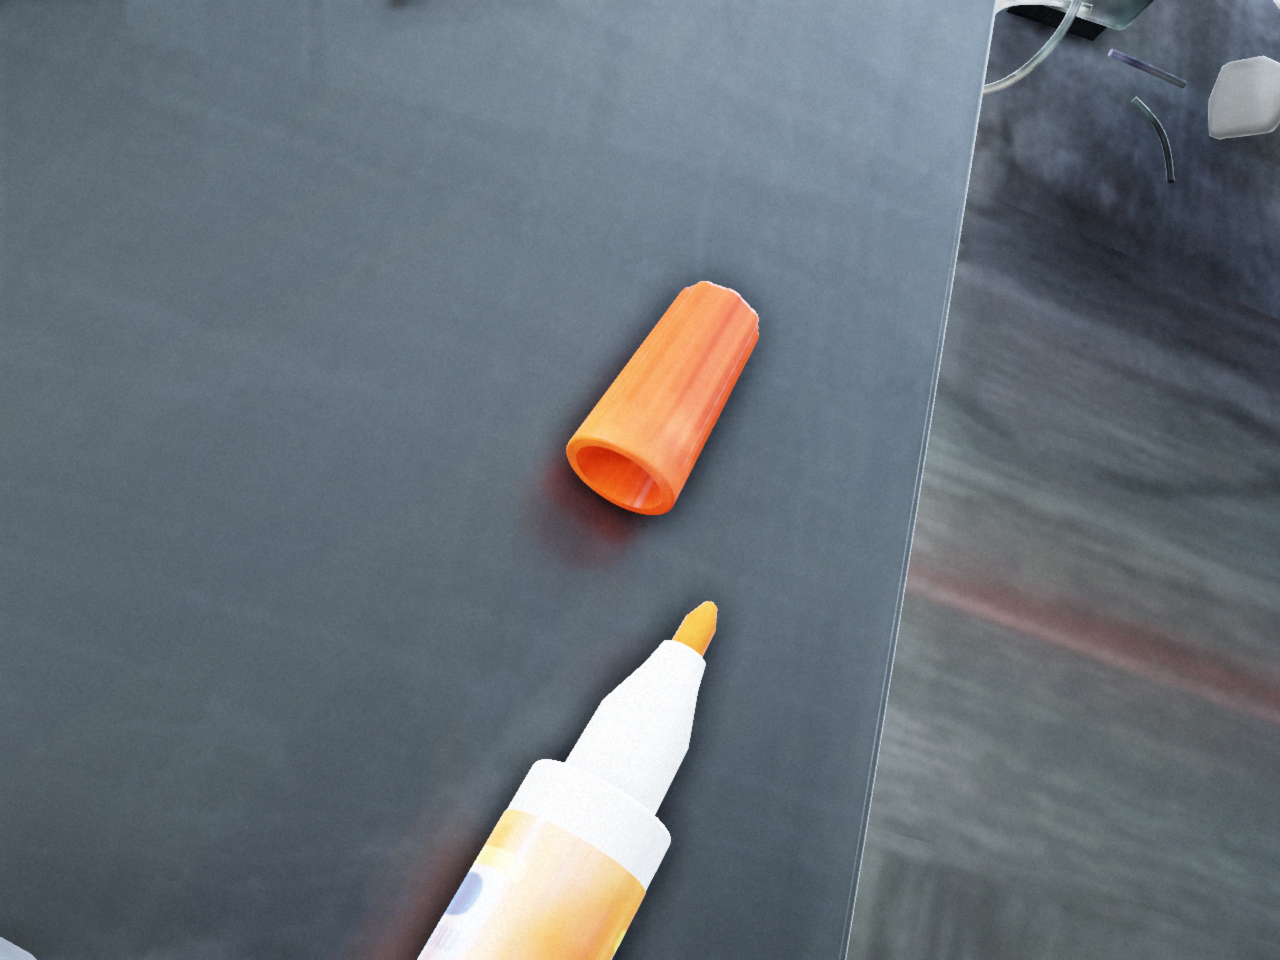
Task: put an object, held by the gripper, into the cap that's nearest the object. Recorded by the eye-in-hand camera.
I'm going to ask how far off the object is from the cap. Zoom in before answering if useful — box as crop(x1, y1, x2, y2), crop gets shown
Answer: crop(540, 320, 1070, 850)
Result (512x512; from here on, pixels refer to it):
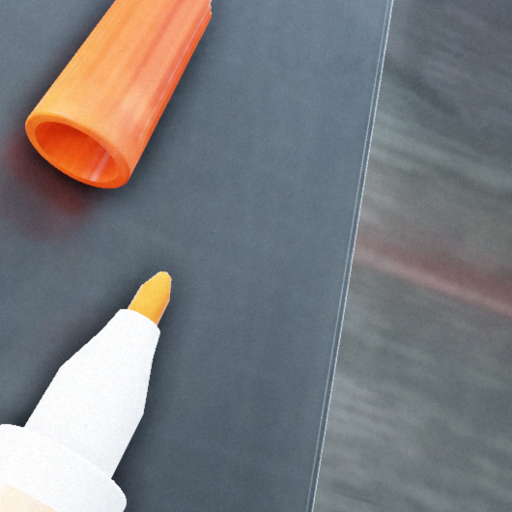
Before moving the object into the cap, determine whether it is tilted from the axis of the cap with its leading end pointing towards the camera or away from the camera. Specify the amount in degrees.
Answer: away, 1°
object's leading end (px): (166, 272)
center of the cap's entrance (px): (75, 152)
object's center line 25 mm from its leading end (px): (60, 464)
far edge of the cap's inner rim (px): (68, 170)
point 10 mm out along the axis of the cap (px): (35, 217)
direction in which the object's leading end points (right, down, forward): [0.47, -0.76, 0.45]
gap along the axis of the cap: 9.0 mm
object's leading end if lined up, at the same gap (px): (39, 211)
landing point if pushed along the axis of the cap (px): (200, 210)
